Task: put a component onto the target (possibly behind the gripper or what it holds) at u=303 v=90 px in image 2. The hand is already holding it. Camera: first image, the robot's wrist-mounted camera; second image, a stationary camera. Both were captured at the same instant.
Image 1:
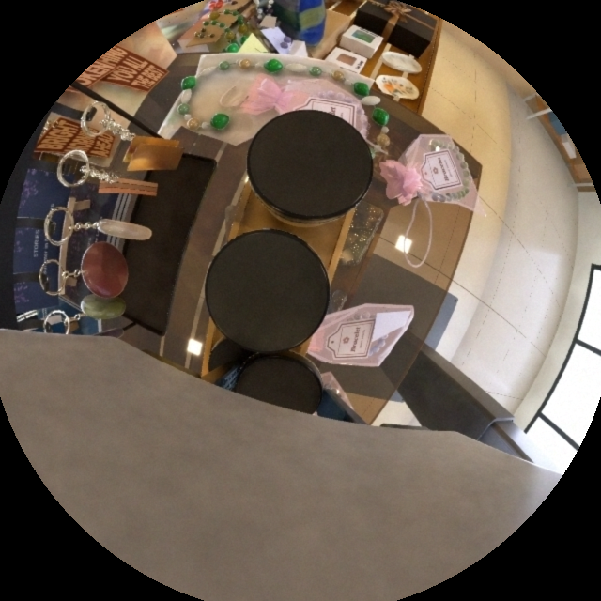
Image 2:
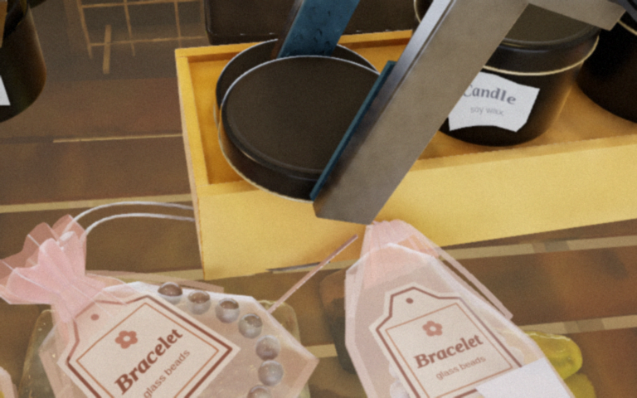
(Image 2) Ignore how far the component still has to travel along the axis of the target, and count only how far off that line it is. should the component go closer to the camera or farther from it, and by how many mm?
farther from the camera, 26 mm
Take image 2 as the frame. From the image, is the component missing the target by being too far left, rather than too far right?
No
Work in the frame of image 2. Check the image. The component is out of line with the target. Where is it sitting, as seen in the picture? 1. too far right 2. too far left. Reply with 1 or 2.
1
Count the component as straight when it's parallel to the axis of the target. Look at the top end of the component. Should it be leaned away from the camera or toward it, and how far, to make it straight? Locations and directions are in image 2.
Toward the camera, 4.2 degrees
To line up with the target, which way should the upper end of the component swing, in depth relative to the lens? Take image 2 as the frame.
Toward the lens
